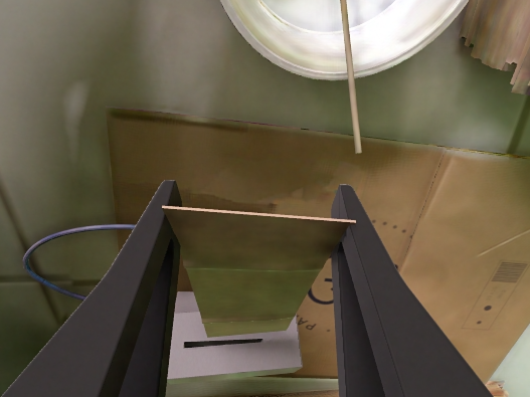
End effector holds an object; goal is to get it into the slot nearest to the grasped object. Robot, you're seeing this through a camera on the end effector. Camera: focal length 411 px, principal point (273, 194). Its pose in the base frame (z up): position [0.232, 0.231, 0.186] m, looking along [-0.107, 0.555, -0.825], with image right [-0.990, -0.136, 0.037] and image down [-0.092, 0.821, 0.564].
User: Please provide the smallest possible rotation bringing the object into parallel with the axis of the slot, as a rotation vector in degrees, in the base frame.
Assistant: [1, -2, -3]
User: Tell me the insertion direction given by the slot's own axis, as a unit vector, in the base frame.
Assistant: [0.00, 0.90, -0.44]
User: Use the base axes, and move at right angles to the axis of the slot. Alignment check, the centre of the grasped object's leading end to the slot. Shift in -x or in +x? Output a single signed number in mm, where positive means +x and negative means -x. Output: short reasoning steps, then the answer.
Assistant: Move right ≈ -12.6 mm, along [-1.00, -0.01, -0.02]
Move down in the image ≈ 2.0 mm, along [-0.03, 0.44, 0.90]
x: -12.6 × -1.0 + 2.0 × -0.03 = 12.5 mm
Answer: +12.5
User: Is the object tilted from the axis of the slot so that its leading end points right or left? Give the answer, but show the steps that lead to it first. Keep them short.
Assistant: Leading end at (247, 333)
50 mm back along its center line: (249, 313)
If it were straight, that would be at (256, 312)
The difference has a component of 7.0 px left
At about 2.15 px/mm, that's 7.0 / 2.15 = 3.3 mm
Its rear end leans asin(3.3 / 50) = 4° that way, so its leading end points right
Answer: Right
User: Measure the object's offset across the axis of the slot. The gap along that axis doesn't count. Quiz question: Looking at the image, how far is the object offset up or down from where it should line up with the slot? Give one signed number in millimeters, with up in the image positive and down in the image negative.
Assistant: +2.0 mm
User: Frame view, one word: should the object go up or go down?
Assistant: down
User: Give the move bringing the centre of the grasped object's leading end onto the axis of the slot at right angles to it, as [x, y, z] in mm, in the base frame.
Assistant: [12.5, 1.1, 2.1]
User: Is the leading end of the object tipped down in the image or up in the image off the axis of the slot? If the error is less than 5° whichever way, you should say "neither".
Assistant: neither
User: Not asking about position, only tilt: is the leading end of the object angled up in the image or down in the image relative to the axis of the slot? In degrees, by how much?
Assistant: Up, 1°
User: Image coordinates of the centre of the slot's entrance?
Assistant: (223, 341)
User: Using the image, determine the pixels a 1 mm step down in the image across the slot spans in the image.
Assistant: 1.7
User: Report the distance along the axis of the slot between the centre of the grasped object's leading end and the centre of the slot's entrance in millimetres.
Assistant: Unclear when looking along the axis: probably 7 to 35 mm. A look from the side would settle it.
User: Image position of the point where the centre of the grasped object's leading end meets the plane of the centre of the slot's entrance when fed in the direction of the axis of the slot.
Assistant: (245, 338)
